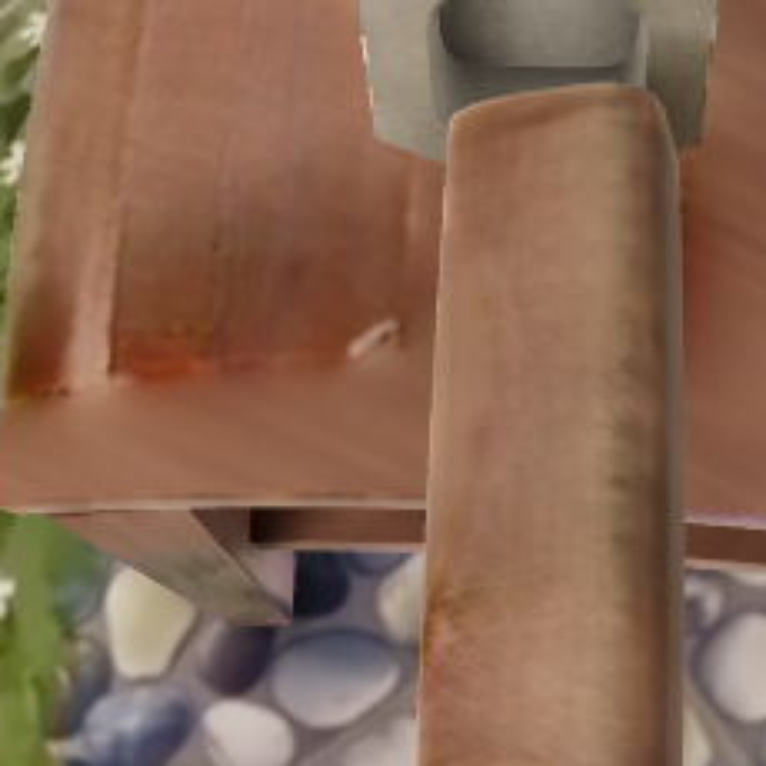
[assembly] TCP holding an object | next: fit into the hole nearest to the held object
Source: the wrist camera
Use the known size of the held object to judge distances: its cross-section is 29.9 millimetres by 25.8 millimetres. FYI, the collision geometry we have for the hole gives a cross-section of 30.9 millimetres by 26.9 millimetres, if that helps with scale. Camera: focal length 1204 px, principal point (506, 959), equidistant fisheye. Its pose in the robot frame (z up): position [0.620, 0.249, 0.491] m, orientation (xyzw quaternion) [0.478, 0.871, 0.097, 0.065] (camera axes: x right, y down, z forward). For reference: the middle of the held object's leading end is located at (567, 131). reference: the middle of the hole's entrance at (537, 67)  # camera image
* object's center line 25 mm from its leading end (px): (564, 269)
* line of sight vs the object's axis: 50.9 degrees
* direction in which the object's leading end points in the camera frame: [0.03, -1.00, -0.01]
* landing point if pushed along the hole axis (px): (567, 99)
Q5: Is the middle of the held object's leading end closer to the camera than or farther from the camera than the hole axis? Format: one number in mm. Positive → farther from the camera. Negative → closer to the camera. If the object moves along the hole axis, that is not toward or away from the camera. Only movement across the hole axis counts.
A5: 6
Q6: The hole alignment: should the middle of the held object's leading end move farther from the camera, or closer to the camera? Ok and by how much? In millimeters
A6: 6 mm closer
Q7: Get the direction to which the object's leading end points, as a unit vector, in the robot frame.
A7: [-0.84, -0.50, -0.23]
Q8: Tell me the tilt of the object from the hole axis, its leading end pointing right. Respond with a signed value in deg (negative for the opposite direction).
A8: 0.7
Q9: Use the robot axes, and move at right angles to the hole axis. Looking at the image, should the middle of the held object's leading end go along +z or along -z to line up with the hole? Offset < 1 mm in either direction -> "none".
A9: +z
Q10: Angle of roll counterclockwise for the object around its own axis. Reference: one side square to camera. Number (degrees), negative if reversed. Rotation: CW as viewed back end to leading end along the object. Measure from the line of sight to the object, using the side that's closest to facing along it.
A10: 14.4
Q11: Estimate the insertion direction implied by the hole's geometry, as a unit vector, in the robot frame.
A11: [-0.77, -0.47, -0.44]
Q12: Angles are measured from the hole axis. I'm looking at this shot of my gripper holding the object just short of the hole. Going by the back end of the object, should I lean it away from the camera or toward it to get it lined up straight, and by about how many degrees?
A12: Toward the camera, 12.9°
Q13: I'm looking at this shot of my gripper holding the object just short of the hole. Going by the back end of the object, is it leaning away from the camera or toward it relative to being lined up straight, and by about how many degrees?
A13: Away from the camera, 12.9°
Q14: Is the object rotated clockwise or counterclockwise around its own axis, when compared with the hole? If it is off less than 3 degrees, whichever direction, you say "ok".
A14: counterclockwise
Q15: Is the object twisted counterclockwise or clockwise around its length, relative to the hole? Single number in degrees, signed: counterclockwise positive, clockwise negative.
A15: 14.8
